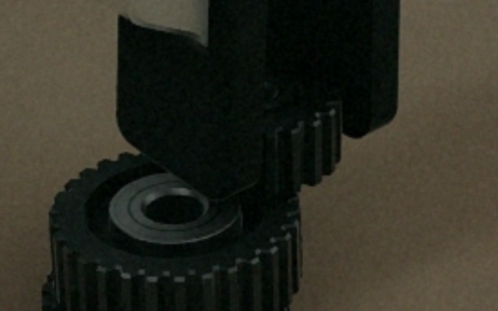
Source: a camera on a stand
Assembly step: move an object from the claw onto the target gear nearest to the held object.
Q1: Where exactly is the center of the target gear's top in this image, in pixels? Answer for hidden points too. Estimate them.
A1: [174, 205]
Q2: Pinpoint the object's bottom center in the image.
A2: [258, 154]
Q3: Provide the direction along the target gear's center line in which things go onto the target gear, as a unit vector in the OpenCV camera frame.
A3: [0.04, 0.92, 0.38]
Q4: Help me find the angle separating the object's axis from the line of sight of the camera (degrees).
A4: 59°
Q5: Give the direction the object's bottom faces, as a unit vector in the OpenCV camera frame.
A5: [0.03, 0.92, 0.39]
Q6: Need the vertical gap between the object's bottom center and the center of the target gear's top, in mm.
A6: 0.5 mm
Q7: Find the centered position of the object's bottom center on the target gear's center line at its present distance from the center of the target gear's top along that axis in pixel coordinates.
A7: [173, 202]
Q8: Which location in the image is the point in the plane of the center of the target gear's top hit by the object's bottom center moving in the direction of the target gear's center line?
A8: [258, 158]
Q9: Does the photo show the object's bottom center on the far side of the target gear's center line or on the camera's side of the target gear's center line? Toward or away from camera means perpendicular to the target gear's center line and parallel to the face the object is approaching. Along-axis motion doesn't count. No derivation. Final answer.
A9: Far side
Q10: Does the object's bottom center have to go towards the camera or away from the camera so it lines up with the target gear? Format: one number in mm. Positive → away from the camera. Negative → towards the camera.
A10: -11.2
